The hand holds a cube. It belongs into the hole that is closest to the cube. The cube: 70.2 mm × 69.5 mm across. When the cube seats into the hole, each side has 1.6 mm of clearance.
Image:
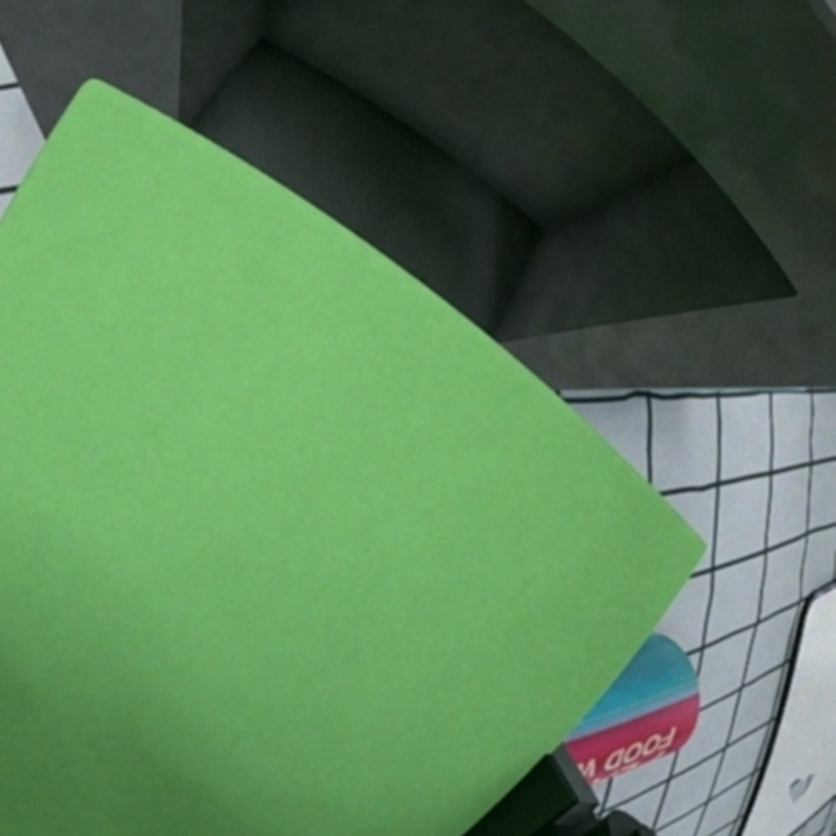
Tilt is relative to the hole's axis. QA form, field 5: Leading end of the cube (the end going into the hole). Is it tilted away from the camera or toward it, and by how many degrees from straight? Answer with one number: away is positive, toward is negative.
-11°

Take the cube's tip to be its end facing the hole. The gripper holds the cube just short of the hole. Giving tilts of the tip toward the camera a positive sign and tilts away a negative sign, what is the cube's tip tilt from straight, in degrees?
+11°

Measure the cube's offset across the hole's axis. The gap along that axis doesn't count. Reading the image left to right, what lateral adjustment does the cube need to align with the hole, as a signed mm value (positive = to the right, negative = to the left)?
-4.6 mm

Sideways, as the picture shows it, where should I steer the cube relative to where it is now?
Further left

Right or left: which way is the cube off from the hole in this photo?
It's off to the right.
